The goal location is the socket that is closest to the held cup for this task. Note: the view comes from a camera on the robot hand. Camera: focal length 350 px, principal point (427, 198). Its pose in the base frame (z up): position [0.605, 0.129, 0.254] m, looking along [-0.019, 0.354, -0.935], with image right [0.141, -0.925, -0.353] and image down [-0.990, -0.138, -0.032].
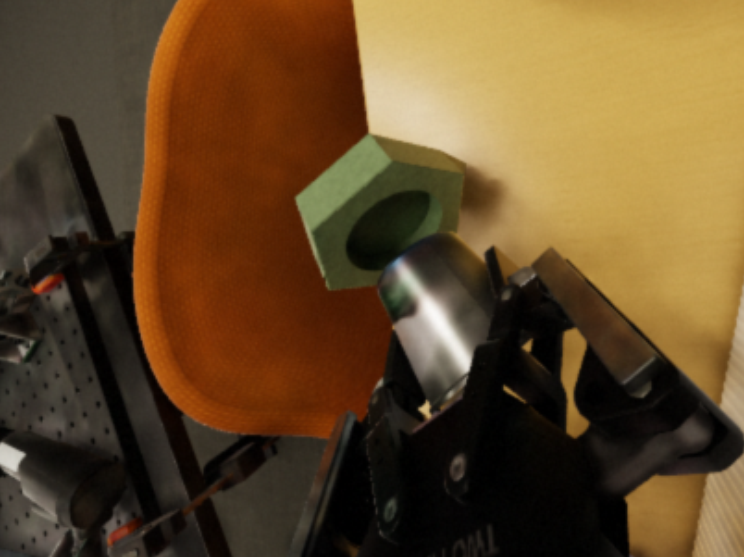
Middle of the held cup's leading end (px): (417, 262)
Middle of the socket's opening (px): (396, 233)
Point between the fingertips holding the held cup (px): (454, 294)
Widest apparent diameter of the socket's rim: 107 px
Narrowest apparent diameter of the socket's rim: 65 px
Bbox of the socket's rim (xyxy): [346, 190, 441, 270]
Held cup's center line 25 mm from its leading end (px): (443, 299)
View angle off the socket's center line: 53°
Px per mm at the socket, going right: 1.9
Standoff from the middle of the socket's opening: 11 mm
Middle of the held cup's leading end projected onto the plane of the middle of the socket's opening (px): (408, 249)
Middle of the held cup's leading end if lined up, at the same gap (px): (406, 246)
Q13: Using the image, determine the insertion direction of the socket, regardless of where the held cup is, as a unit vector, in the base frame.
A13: [0.51, 0.77, -0.39]
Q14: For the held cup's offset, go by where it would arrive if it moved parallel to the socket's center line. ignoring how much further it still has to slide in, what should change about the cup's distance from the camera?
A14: make it closer
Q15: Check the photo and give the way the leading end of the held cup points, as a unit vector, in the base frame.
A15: [0.59, 0.78, -0.23]
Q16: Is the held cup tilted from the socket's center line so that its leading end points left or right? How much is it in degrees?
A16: Left, 1°
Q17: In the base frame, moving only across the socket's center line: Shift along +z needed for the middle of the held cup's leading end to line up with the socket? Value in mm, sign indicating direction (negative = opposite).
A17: 16
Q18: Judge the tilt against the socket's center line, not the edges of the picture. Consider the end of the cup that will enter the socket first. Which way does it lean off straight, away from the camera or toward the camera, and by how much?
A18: Toward the camera, 10°
